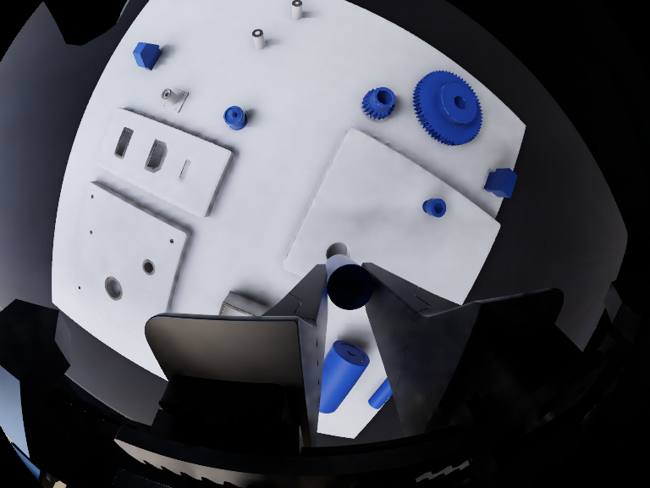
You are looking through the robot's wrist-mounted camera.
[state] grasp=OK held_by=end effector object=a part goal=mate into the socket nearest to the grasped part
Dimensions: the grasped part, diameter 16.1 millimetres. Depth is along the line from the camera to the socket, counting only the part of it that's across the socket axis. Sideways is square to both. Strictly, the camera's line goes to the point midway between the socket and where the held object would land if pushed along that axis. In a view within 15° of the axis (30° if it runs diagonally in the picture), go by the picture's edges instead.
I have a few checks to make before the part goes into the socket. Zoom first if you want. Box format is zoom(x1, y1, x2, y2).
zoom(250, 210, 400, 360)
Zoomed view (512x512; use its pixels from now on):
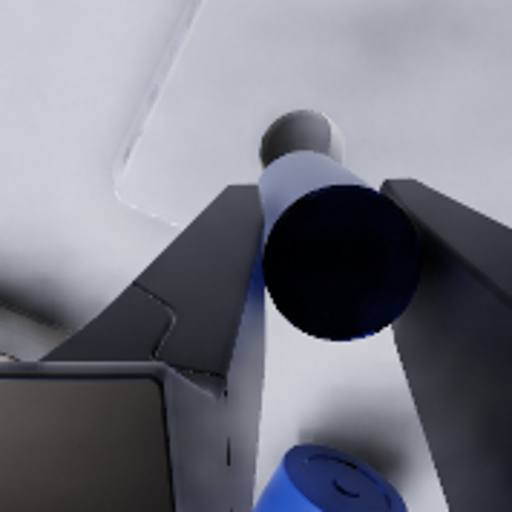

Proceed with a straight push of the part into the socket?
Not yet. Swing the part's tail end 11° away from the camera, pivoting on its leading end. Shift the part 0.004 m right and 0.004 m away from the camera. Then push it straight in.

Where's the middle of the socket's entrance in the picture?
(302, 152)

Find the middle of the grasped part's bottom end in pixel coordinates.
(304, 202)

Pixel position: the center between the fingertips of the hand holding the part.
(308, 221)

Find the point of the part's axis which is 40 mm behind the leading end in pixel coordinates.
(332, 249)

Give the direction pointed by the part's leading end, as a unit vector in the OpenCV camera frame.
[-0.02, -0.03, 1.00]

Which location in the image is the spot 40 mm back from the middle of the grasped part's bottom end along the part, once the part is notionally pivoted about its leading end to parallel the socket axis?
(359, 309)

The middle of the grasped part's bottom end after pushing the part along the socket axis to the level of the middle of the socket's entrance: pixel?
(274, 144)
